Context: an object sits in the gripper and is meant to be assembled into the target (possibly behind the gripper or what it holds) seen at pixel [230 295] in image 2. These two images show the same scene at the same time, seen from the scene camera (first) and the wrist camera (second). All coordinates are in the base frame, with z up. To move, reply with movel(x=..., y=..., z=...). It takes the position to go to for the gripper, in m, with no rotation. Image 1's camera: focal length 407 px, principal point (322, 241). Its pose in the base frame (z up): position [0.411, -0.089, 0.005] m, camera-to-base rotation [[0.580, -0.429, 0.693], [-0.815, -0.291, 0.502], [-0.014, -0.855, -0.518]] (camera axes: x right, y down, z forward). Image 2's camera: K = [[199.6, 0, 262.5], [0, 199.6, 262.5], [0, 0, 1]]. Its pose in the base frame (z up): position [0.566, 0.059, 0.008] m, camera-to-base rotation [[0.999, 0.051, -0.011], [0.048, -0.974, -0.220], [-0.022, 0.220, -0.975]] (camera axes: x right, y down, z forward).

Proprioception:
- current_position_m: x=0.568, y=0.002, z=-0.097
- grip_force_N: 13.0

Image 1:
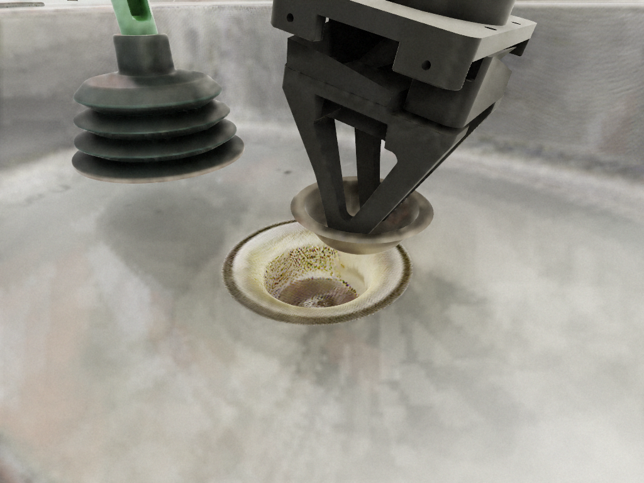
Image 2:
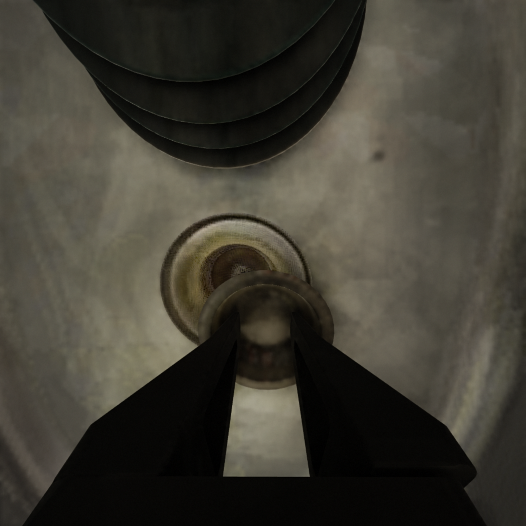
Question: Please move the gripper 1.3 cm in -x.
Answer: movel(x=0.555, y=0.002, z=-0.097)
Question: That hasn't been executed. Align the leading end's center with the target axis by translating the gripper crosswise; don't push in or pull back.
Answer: movel(x=0.546, y=0.014, z=-0.097)
